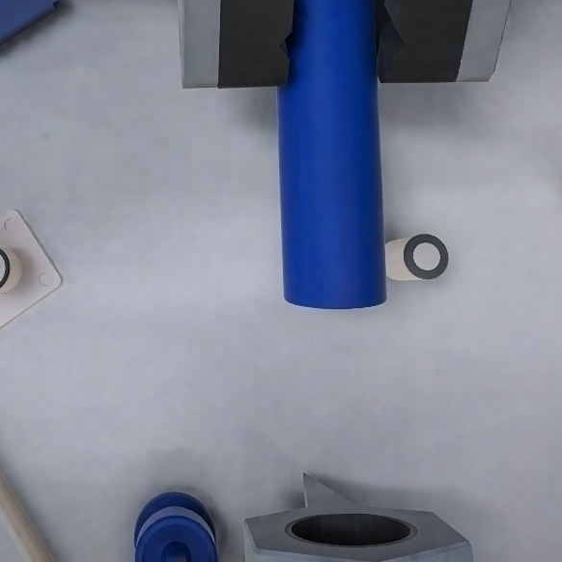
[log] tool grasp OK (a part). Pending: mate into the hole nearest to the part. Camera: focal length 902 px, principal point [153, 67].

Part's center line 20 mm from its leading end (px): [329, 163]
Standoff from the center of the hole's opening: 30.3 mm
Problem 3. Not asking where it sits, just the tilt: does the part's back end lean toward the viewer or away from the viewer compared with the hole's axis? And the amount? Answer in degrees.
10° toward
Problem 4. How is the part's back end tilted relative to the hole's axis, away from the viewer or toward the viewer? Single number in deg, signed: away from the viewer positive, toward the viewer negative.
-10
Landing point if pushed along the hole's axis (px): [353, 533]
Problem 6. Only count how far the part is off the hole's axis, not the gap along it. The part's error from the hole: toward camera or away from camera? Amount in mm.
Toward camera, 2.1 mm.
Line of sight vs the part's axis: 79°
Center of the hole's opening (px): [350, 529]
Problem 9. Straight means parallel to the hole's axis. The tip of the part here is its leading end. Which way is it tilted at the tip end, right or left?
left
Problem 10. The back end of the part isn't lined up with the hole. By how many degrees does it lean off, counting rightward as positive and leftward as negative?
+2°
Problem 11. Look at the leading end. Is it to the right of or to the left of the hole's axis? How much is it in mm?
0.4 mm right
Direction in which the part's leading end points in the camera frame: [0.02, 1.00, -0.07]
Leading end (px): [335, 302]
